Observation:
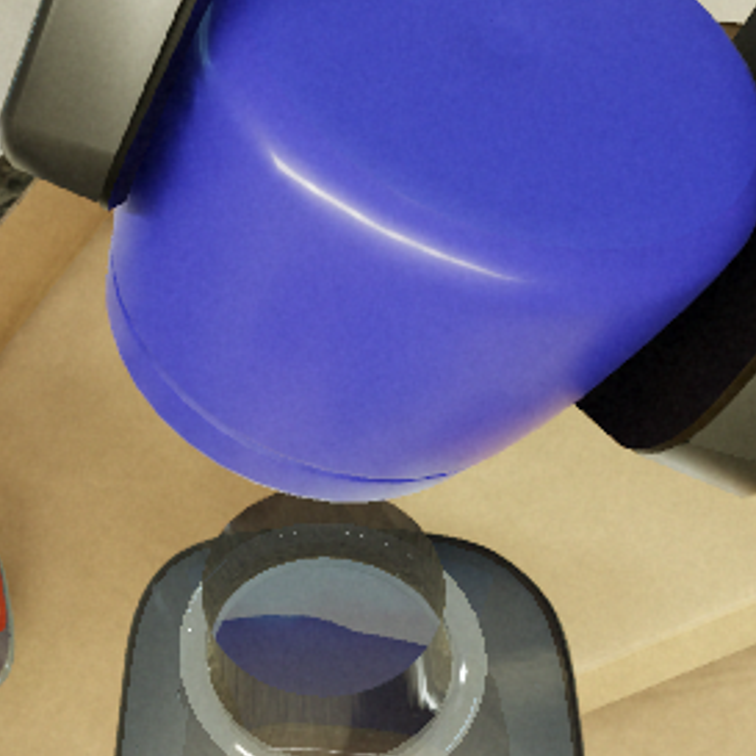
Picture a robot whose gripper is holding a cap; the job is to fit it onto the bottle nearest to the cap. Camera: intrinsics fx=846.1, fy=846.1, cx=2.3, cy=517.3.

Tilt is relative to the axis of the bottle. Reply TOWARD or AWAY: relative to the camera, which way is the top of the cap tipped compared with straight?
TOWARD
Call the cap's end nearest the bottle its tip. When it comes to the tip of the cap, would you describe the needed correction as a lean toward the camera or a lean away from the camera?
Toward
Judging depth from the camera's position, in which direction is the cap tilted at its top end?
Toward the camera's position
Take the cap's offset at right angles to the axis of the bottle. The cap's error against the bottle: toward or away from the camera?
Away
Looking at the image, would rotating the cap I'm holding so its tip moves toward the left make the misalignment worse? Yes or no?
Yes
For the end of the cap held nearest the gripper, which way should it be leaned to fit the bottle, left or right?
left
